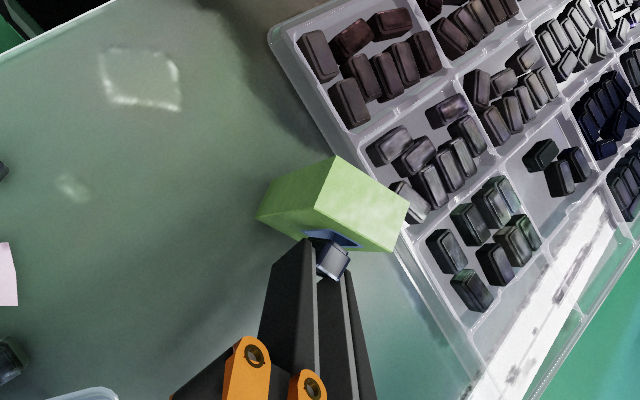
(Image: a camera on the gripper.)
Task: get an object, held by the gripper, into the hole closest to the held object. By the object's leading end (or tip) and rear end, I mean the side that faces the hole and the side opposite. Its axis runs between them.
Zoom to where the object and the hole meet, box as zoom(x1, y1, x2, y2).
zoom(280, 190, 400, 310)
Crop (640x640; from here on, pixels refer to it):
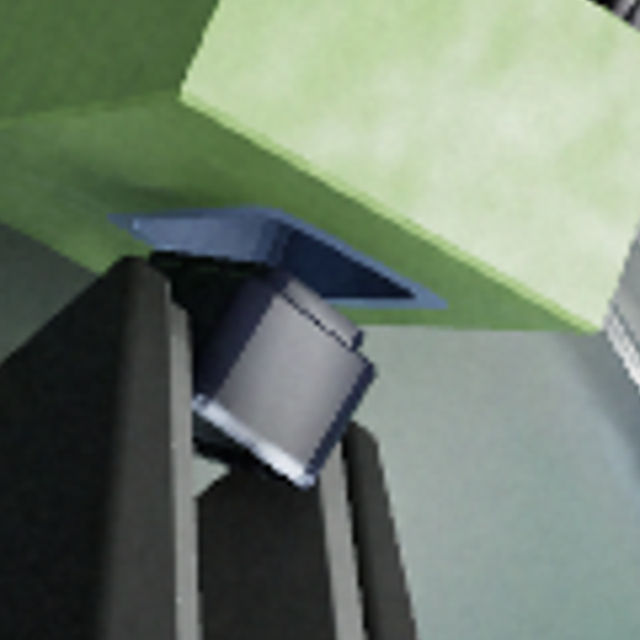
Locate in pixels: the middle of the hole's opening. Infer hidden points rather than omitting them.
(267, 259)
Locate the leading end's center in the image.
(255, 289)
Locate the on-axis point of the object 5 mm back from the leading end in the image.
(224, 340)
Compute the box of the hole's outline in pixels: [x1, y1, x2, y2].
[122, 214, 428, 300]
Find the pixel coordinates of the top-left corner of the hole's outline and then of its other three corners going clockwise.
(122, 222), (273, 214), (428, 300), (261, 297)
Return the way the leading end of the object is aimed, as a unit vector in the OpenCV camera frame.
[0.51, -0.81, 0.28]
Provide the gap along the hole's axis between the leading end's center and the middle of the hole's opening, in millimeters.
4.1 mm
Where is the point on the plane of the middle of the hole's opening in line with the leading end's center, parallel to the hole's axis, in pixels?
(274, 245)
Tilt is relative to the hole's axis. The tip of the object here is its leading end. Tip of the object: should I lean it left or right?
Left.
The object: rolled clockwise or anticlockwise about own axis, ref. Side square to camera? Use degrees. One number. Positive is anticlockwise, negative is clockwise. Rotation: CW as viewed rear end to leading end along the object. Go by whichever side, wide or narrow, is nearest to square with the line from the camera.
-26
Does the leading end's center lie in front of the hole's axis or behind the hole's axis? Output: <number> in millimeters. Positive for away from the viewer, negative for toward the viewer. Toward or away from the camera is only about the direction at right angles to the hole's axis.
-6.2
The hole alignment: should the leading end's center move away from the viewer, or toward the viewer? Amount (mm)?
Away, 6.2 mm
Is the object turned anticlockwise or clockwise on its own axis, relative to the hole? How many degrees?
Clockwise, 2°
